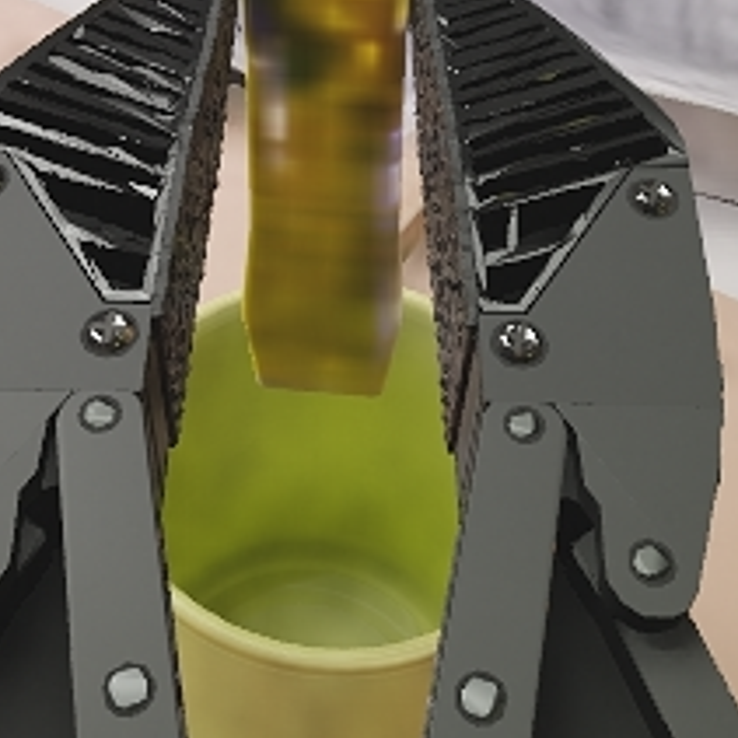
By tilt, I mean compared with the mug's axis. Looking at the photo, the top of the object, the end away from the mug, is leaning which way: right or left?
left
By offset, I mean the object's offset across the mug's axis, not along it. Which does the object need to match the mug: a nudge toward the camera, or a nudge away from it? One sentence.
It needs a nudge toward the camera.
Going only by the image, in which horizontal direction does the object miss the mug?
Leftward
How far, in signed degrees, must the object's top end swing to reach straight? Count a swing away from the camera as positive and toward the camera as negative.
-4°
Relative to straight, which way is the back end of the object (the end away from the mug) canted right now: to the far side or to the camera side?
Far side
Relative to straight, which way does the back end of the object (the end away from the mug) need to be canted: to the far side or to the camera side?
Camera side
